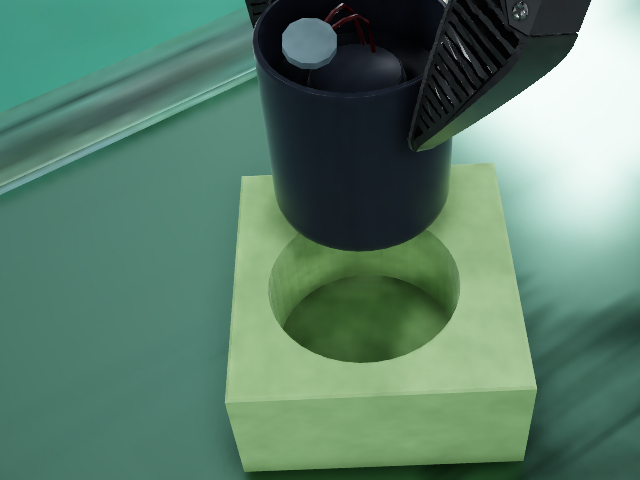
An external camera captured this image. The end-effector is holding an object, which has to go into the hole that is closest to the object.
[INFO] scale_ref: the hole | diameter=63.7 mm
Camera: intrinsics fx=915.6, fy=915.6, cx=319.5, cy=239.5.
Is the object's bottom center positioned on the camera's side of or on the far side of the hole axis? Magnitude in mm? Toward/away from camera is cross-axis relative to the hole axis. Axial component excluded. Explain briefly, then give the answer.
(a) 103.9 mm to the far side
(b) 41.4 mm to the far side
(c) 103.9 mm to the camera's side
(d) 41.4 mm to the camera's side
Bottom at (361, 188), hole at (363, 282)
Gap along the axis ≈ 2.8 mm
Pushed straight in, it lands at (362, 193)
Its miss has a component of 88.7 px away from the camera
Scale that way ≈ 2.14 px/mm
Offset = 88.7 / 2.14 = 41.4 mm
So: b

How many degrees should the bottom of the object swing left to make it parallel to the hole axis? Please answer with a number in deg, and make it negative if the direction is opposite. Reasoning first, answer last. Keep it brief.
Bottom at (361, 188)
50 mm back along its center line: (356, 78)
If it were straight, that would be at (355, 78)
The difference has a component of 0.8 px right
At about 3.13 px/mm, that's 0.8 / 3.13 = 0.3 mm
Its tail end leans asin(0.3 / 50) = 0° that way
So: 0
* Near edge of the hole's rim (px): (367, 362)
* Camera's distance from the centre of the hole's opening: 30.6 cm
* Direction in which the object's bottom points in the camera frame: [0.07, 0.66, 0.75]
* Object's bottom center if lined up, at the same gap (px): (363, 277)
